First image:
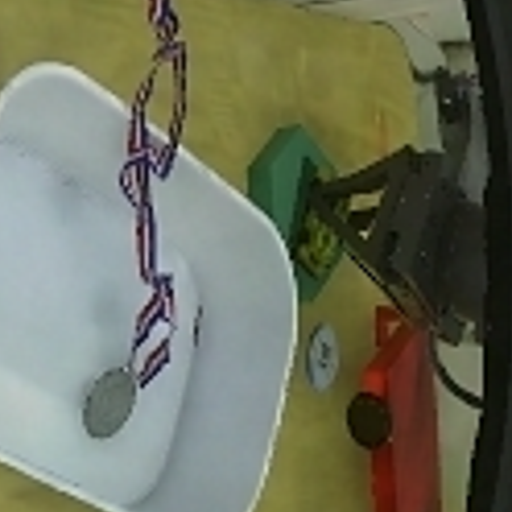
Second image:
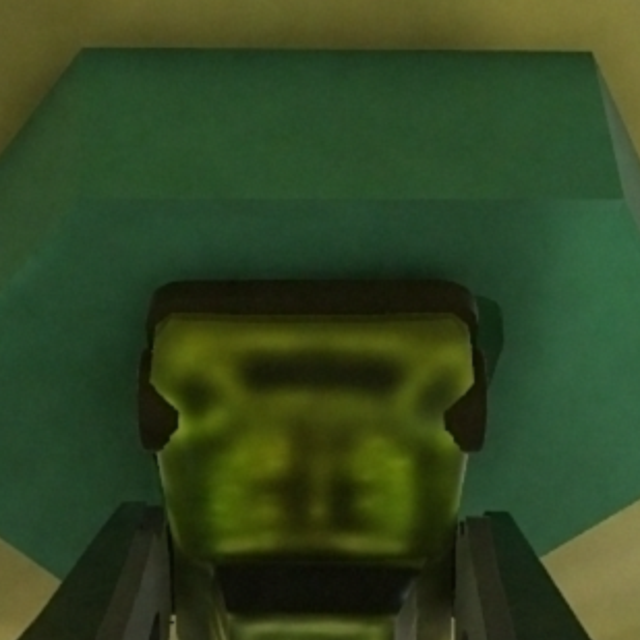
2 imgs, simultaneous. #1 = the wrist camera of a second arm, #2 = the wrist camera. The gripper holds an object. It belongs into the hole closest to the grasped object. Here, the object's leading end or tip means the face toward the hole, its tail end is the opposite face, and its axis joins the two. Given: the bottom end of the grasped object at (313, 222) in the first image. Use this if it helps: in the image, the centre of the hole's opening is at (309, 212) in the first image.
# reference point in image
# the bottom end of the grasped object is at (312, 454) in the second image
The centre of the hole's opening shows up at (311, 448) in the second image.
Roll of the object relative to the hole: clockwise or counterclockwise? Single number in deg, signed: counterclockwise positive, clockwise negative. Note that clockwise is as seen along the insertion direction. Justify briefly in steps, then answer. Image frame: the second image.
Across its leading end, its midline runs from (158, 453) to (469, 454)
Matched to the hole, that would run from (158, 444) to (467, 464)
So it's rolled about 6° counterclockwise
=> 6
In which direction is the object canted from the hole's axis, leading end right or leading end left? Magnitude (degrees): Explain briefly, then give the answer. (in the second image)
Leading end at (312, 454)
20 mm back along its center line: (311, 606)
If it were straight, that would be at (325, 619)
The difference has a component of 13.2 px left
At about 9.67 px/mm, that's 13.2 / 9.67 = 1.4 mm
Its tail end leans asin(1.4 / 20) = 4° that way, so its leading end points right
=> Right, 4°
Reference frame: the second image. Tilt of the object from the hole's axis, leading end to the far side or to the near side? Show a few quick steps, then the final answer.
If it were straight, the object would be seen about 60° from end-on
It's seen about 52° from end-on
Its tail end leans 60 - 52 = 8° to the near side, so its leading end points to the far side
=> Far side
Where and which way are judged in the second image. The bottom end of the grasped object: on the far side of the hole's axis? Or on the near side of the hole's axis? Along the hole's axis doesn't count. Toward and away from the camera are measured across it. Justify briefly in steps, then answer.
The second image: leading end at (312, 454), hole at (311, 448)
The first image: leading end at (313, 222), hole at (309, 212)
Let g be the gap along the axis, d the offset away from the second image's camera, and s the offset to the right in the second image
s ≈ 0.1 mm
In the second image it looks 0.6 mm out along the axis: 0.86 g + 0.51 d = 0.6
In the first image it looks 5.6 mm across the axis (down is positive): -0.9 d - 0.44 s = 5.6
Solving: g = 4.4 mm, d = -6.3 mm
=> Near side
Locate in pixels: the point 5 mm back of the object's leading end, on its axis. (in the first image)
(320, 223)
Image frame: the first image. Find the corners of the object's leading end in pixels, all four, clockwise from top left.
(312, 162), (334, 189), (312, 281), (290, 257)
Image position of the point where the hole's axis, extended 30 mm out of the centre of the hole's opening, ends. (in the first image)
(347, 208)
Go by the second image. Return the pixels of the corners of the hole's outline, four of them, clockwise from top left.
(154, 295), (521, 294), (428, 563), (150, 566)
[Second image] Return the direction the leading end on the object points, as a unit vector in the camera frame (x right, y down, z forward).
[0.05, -0.77, 0.64]
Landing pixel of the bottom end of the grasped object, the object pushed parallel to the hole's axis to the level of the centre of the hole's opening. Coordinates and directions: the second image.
(310, 419)
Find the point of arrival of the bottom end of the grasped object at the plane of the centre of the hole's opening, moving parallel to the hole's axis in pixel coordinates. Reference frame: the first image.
(308, 223)
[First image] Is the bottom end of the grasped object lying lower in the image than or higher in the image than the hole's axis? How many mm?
Lower, 5.6 mm
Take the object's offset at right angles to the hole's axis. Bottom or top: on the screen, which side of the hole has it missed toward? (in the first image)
bottom
